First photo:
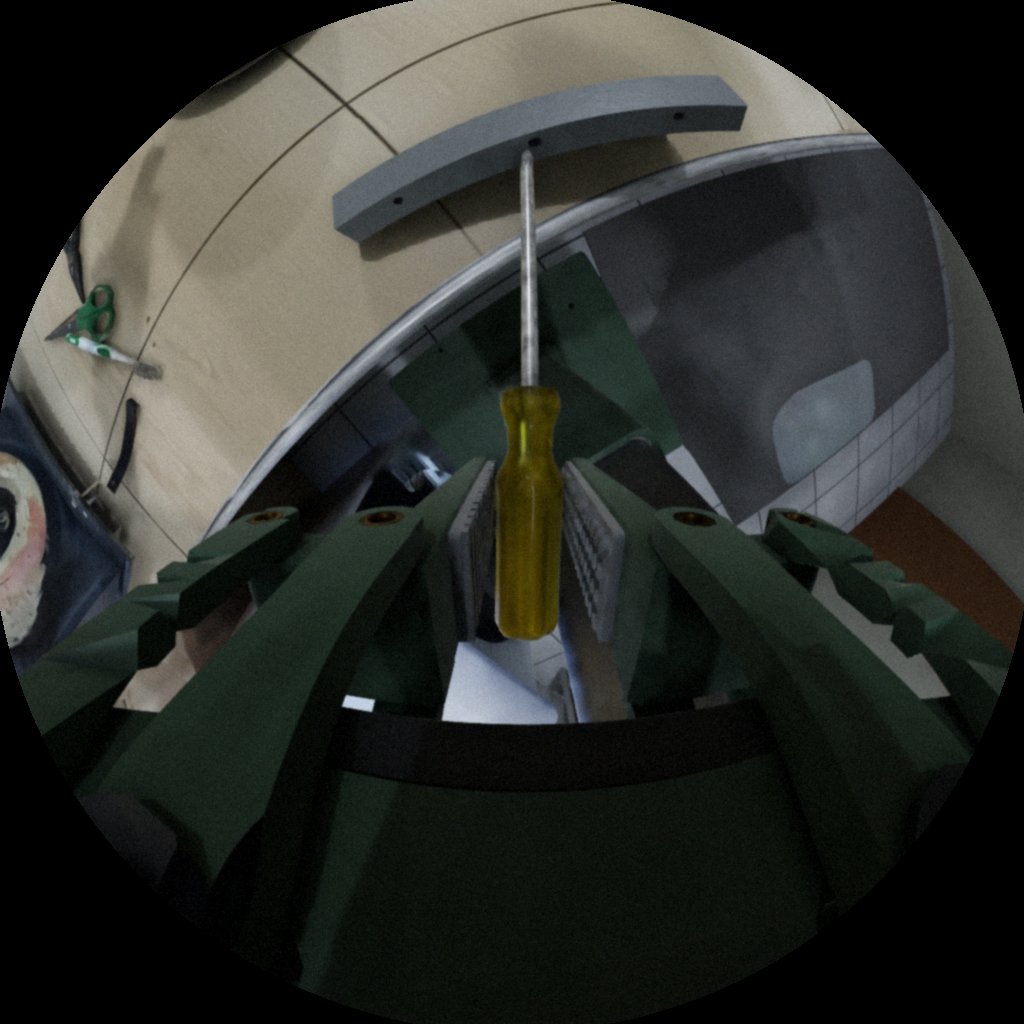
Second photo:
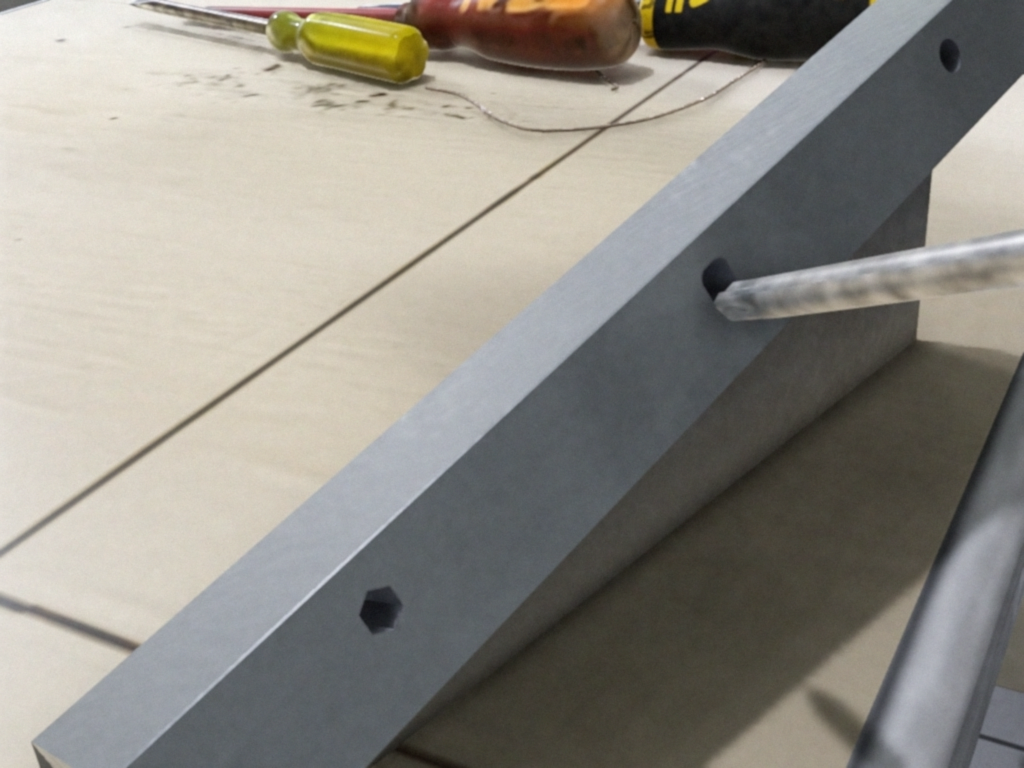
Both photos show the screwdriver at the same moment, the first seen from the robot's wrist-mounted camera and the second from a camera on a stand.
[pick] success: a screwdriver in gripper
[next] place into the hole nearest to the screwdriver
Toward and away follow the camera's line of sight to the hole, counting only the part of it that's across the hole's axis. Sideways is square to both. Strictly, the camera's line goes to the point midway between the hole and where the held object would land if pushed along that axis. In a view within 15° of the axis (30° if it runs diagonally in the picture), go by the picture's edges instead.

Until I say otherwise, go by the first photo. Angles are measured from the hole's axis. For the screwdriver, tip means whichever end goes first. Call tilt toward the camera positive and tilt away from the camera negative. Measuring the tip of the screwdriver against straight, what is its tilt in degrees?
-8°
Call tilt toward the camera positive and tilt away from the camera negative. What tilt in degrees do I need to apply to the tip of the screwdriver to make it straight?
+8°
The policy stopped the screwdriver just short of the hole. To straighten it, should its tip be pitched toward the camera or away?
Its tip should be pitched toward the camera.
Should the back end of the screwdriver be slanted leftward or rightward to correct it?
It should be slanted rightward.
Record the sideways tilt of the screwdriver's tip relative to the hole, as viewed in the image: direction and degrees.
Right, 13°
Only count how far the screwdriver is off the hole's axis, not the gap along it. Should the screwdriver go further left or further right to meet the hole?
right
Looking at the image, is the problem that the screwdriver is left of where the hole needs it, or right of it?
It's left of it.
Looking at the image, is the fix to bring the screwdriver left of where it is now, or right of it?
The fix is to bring it right.
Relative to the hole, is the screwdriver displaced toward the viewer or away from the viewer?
Away from the viewer
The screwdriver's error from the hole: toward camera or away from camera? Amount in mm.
Away from camera, 0.9 mm.
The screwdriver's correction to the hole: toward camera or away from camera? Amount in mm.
Toward camera, 0.9 mm.
